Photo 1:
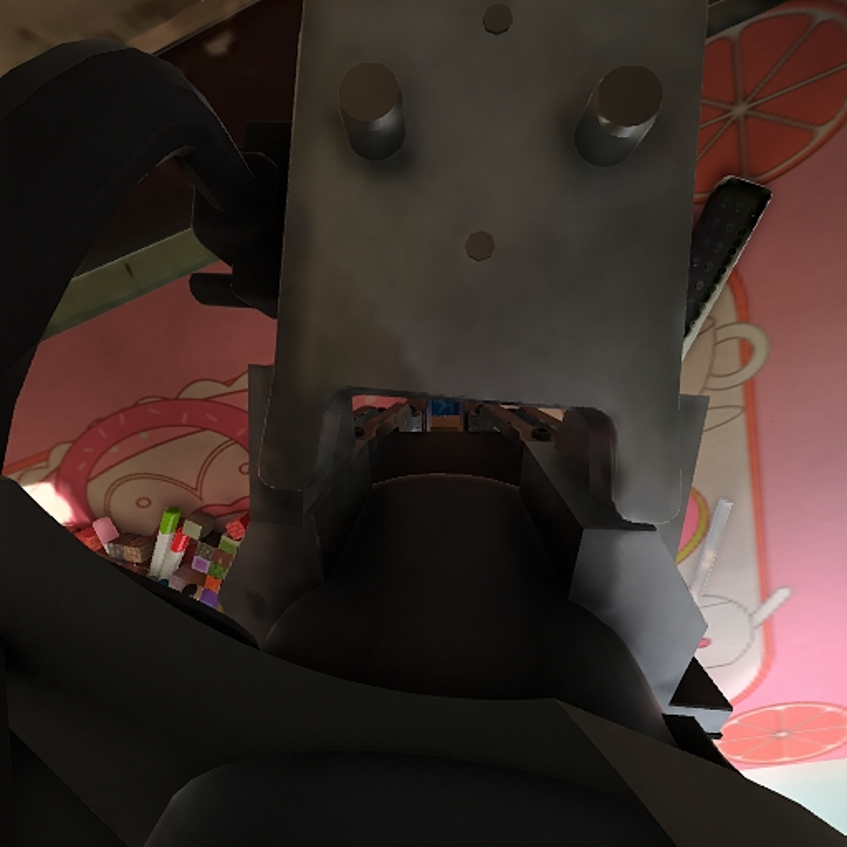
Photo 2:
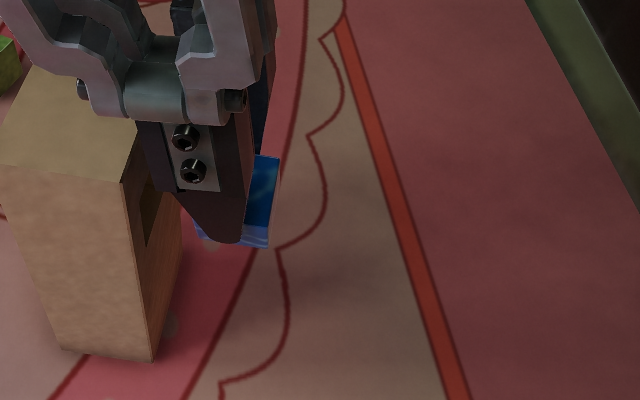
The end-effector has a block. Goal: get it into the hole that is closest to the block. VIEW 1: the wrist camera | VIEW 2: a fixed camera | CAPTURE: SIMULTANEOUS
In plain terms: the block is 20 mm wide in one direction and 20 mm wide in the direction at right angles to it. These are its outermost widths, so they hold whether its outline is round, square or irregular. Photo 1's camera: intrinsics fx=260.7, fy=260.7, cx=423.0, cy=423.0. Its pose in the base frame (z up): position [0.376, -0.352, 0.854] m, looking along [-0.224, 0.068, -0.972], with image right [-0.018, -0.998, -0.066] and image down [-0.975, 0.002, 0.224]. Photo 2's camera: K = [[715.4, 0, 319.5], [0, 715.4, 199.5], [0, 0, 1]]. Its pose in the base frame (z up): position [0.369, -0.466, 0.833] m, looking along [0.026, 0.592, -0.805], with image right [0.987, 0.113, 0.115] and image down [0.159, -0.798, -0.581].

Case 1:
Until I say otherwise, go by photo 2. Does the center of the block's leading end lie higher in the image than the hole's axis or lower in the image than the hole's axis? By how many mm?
Higher, 2.2 mm
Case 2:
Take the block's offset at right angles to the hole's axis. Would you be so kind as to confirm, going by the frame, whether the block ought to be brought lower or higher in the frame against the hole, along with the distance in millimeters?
Lower, 2.2 mm
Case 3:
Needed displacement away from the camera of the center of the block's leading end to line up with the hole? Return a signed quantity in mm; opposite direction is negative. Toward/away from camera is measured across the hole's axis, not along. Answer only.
+3.8
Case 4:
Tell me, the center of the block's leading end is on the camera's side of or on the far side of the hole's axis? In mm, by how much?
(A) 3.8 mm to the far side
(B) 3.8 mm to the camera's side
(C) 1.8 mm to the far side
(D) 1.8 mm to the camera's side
B
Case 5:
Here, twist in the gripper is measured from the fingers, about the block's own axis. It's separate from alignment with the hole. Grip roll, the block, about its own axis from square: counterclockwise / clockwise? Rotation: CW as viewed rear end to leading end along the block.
Counterclockwise
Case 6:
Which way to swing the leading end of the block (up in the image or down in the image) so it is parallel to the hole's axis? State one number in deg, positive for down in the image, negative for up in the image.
-0.3
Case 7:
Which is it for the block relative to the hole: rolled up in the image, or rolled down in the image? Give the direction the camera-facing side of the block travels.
Down
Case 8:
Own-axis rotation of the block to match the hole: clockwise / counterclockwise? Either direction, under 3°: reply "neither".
Clockwise
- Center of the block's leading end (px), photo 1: (443, 413)
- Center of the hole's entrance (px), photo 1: (443, 430)
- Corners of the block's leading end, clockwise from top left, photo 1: (426, 411), (452, 409), (462, 415), (433, 417)
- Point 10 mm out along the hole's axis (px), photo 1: (443, 417)
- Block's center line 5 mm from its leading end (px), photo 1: (443, 406)
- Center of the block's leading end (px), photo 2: (201, 193)
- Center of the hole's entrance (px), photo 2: (153, 193)
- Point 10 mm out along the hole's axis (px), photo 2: (189, 199)
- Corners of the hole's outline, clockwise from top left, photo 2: (160, 137), (165, 186), (145, 248), (138, 202)
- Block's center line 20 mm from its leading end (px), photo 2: (274, 204)
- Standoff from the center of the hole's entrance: 13.6 mm
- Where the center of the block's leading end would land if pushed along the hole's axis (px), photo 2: (151, 185)
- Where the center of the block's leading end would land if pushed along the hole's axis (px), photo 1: (443, 432)
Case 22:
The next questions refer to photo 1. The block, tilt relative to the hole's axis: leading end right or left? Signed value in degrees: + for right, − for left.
-0.3
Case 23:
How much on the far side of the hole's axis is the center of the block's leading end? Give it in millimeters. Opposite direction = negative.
-4.4
